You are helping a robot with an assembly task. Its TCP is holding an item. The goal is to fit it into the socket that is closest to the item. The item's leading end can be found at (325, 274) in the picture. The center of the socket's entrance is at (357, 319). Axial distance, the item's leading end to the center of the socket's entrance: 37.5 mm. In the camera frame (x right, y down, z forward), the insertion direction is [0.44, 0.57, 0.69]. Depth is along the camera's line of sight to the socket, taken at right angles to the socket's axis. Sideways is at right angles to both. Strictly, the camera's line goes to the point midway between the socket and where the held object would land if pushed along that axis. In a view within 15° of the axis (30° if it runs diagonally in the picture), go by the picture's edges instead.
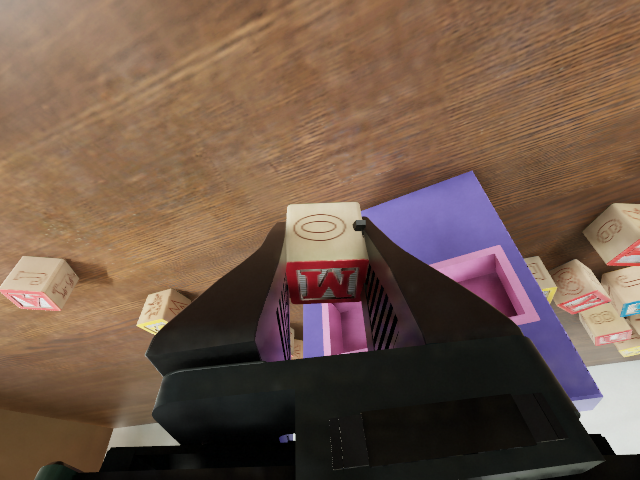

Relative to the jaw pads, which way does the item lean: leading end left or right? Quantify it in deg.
0°
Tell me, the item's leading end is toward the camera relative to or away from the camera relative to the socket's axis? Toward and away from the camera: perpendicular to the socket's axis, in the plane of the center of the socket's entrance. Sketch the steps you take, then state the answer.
Leading end at (325, 274), socket at (357, 319)
Gap along the axis ≈ 37.5 mm
Pushed straight in, it lands at (355, 308)
Its miss has a component of 8.4 px away from the camera
Scale that way ≈ 1.66 px/mm
Offset = 8.4 / 1.66 = 5.1 mm
So: Away
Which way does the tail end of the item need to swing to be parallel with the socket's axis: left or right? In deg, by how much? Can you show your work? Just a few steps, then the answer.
Leading end at (325, 274)
20 mm back along its center line: (325, 245)
If it were straight, that would be at (304, 249)
The difference has a component of 17.9 px right
At about 2.48 px/mm, that's 17.9 / 2.48 = 7.2 mm
Its tail end leans asin(7.2 / 20) = 21° that way, so its leading end points left
So: 21° left
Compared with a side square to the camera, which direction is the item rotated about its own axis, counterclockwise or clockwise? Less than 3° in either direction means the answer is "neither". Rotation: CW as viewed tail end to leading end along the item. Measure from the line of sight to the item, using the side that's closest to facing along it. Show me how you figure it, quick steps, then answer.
Across its leading end, its midline runs from (292, 275) to (358, 272)
Square to the camera, that would run from (292, 274) to (358, 273)
So it's rolled about 2° counterclockwise
So: neither
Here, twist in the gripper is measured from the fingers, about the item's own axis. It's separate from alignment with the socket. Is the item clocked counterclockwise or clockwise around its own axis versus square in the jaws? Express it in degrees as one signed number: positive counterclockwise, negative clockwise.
0
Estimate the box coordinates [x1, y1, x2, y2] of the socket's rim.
[327, 285, 392, 355]
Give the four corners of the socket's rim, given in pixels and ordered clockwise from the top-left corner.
(327, 300), (381, 285), (392, 342), (331, 355)
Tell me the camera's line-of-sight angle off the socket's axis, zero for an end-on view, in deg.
31
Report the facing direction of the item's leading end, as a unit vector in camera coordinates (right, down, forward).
[0.02, 0.65, 0.76]
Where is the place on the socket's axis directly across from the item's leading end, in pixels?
(326, 285)
